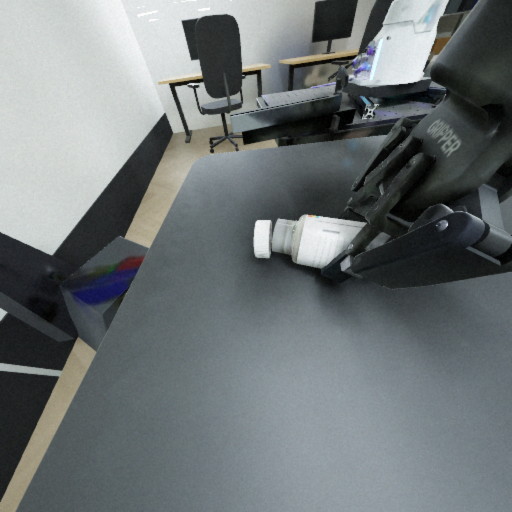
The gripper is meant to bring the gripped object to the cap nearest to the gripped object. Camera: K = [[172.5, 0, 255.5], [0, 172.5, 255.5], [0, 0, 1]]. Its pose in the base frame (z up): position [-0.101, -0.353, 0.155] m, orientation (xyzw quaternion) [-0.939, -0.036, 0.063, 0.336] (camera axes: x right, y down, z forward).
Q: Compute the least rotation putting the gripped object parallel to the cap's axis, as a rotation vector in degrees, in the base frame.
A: [0, -1, 11]

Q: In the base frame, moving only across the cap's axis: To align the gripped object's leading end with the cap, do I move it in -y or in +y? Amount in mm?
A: -y, 6 mm

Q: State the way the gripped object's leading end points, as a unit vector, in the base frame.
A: [-0.98, 0.21, 0.02]

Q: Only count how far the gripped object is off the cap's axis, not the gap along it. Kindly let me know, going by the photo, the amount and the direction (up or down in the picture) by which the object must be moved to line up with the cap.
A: Down, 5 mm

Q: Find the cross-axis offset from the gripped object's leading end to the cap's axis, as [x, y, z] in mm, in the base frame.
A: [-0.1, -5.6, -1.0]

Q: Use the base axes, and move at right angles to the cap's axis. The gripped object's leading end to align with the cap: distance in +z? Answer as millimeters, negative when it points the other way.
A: -1

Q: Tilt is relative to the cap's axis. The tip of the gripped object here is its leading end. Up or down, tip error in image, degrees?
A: Up 8°

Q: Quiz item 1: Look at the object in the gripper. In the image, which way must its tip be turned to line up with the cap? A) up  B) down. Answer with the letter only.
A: B

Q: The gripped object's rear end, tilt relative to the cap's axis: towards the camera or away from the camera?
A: towards

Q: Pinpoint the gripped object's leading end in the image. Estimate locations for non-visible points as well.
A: (275,235)

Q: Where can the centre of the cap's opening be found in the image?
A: (270,239)

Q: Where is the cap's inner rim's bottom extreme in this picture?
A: (269,255)

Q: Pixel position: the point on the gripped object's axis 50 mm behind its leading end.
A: (325,243)

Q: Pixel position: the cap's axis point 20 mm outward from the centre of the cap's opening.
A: (289,239)

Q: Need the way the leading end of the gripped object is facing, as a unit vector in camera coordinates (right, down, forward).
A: [-0.95, -0.20, 0.25]

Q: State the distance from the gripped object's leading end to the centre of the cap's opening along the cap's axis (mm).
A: 6 mm

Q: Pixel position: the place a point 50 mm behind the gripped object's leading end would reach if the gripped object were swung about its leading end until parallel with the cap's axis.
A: (325,236)

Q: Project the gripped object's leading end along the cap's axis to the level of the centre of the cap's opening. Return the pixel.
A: (270,235)
